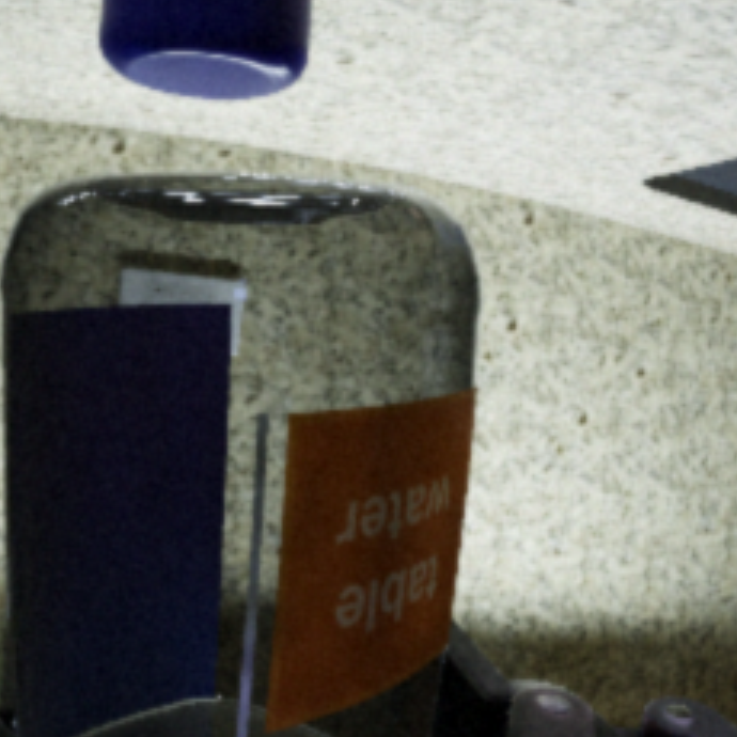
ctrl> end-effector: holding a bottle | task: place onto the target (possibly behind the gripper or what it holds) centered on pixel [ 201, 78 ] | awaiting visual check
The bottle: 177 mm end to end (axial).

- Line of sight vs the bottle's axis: 87 degrees
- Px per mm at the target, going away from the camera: 2.0
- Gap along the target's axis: 15.2 mm
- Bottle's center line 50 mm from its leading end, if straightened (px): (209, 528)

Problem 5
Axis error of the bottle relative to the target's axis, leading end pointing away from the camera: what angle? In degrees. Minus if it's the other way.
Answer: -9

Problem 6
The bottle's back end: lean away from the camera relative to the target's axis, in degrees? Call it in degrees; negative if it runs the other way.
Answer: 9

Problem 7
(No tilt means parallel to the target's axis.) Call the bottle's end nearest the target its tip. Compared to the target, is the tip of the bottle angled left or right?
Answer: Left.

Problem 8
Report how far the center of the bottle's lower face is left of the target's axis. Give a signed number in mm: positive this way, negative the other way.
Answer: -7.5

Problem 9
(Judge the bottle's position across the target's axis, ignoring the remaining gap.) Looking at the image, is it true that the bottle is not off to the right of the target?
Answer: No
